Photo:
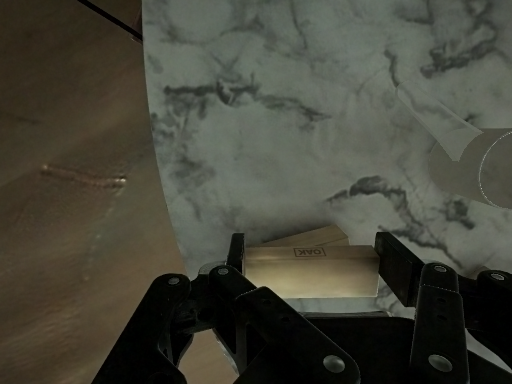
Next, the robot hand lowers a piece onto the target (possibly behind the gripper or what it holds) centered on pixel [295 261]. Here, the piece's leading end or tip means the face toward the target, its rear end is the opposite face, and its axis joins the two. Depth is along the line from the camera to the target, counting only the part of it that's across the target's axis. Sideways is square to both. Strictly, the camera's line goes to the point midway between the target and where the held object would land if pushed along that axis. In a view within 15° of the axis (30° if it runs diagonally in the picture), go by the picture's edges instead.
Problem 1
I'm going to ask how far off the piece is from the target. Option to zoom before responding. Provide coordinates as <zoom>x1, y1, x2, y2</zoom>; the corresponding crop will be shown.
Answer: <zoom>170, 150, 380, 360</zoom>
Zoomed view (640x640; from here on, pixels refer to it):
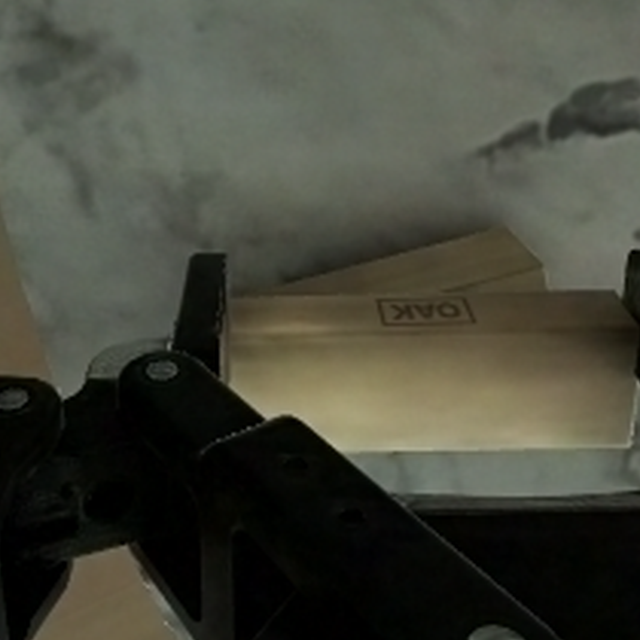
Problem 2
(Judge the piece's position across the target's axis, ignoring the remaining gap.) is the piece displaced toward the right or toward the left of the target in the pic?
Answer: toward the right
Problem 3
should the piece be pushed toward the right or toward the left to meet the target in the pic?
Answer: toward the left
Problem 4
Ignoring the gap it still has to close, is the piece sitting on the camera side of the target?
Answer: Yes
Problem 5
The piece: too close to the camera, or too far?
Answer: Too close
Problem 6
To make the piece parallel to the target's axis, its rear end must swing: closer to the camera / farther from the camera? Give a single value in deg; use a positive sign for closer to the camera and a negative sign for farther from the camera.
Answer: +3
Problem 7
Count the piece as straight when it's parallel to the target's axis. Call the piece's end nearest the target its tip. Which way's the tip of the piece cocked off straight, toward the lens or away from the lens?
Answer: Toward
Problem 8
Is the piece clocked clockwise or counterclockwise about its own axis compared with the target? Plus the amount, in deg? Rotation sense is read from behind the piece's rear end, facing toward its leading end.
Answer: 13° clockwise
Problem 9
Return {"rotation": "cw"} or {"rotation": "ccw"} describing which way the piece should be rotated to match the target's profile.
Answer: {"rotation": "ccw"}
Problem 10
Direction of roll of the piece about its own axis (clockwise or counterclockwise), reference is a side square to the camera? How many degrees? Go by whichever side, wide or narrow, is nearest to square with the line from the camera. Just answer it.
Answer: 17° clockwise
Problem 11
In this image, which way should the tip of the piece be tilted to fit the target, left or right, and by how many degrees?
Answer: Left, 5 degrees
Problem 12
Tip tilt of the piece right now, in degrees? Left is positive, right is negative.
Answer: -5°
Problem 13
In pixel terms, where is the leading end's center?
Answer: (415, 349)
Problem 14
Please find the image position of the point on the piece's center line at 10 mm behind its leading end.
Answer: (425, 379)
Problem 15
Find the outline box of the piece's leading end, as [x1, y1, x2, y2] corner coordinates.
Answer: [220, 288, 616, 408]
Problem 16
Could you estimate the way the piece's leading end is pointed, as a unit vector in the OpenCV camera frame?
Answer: [-0.01, -0.31, 0.95]
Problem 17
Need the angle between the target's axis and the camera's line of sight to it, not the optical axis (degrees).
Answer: 28
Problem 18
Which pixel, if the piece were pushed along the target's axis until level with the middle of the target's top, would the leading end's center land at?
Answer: (399, 316)
